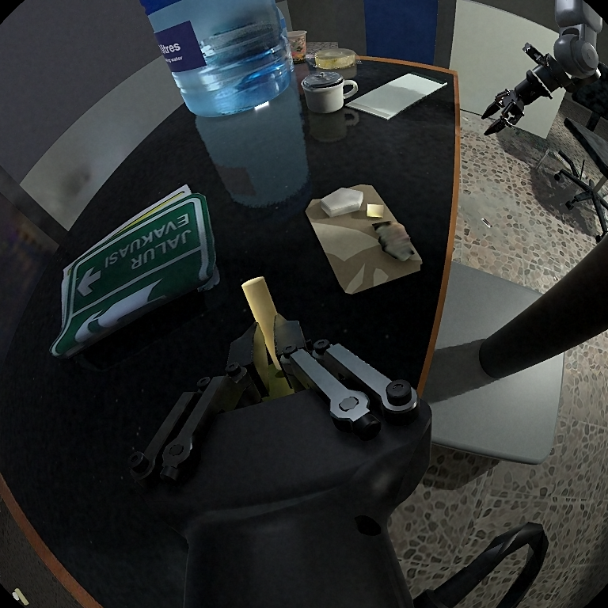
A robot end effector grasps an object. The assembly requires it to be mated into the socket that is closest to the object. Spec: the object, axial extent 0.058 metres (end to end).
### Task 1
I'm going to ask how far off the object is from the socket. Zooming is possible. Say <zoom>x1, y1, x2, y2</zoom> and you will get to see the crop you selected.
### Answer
<zoom>250, 300, 350, 400</zoom>
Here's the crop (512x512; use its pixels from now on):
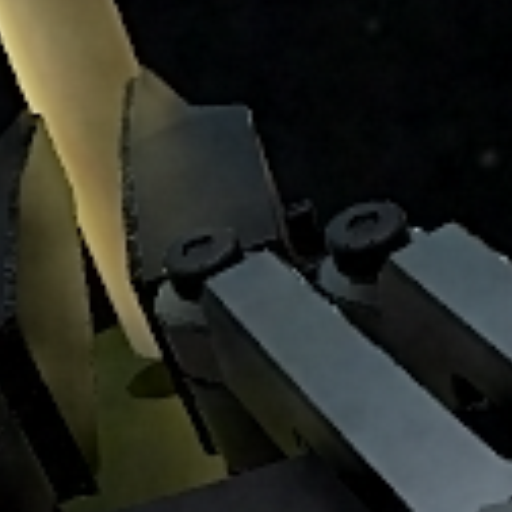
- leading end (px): (181, 325)
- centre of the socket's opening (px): (195, 365)
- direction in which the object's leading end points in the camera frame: [0.31, 0.89, 0.33]
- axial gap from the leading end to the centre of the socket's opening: 6.8 mm
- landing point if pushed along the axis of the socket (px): (199, 372)
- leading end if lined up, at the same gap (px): (178, 319)

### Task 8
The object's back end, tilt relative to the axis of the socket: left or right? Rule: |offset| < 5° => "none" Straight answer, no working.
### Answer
none

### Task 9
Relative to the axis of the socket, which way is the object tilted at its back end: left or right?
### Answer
left

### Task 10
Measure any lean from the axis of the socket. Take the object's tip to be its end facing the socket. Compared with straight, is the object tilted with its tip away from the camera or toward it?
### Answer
It's tilted with its tip away from the camera.

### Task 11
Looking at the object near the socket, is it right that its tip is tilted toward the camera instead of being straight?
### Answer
No
